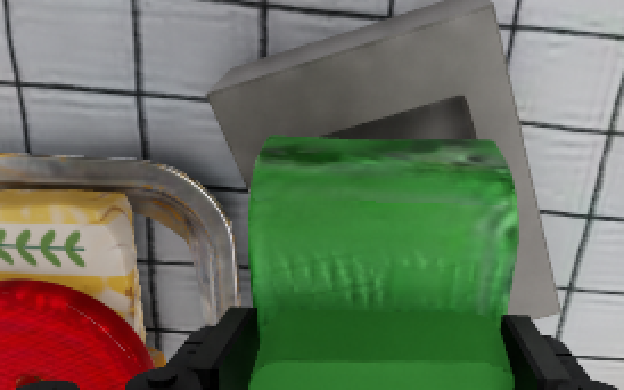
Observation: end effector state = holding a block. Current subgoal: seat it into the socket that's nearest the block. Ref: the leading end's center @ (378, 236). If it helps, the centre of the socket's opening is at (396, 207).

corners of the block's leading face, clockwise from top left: (265, 133), (495, 138), (476, 326), (277, 322)
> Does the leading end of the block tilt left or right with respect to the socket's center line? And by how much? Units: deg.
right, 1°
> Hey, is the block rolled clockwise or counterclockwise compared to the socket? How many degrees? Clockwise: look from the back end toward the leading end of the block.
clockwise, 18°
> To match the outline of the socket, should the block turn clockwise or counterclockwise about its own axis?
counterclockwise
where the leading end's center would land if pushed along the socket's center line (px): (378, 189)
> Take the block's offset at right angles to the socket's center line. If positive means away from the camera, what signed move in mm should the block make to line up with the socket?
+7.2 mm
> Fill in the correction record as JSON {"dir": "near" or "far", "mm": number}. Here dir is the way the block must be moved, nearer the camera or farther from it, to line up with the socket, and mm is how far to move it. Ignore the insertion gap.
{"dir": "far", "mm": 7.2}
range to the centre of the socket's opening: 21.2 cm
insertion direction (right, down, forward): [-0.01, -0.41, 0.91]
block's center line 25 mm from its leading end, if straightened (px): (379, 283)
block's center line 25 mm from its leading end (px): (377, 281)
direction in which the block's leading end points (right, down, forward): [0.00, -0.40, 0.92]
